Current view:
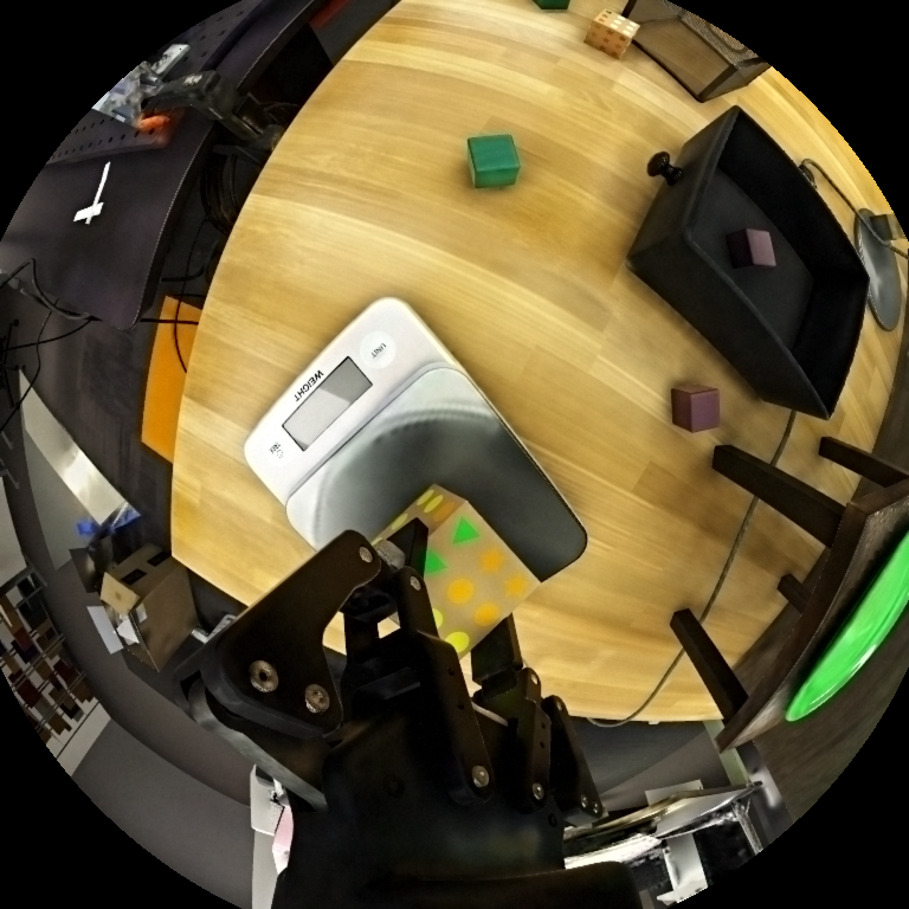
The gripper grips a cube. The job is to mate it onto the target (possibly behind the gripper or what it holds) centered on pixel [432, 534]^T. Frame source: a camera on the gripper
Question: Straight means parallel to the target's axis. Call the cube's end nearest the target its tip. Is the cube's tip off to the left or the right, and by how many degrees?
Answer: The left, 16°
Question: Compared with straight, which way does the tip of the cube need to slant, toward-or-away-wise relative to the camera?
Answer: Toward the camera
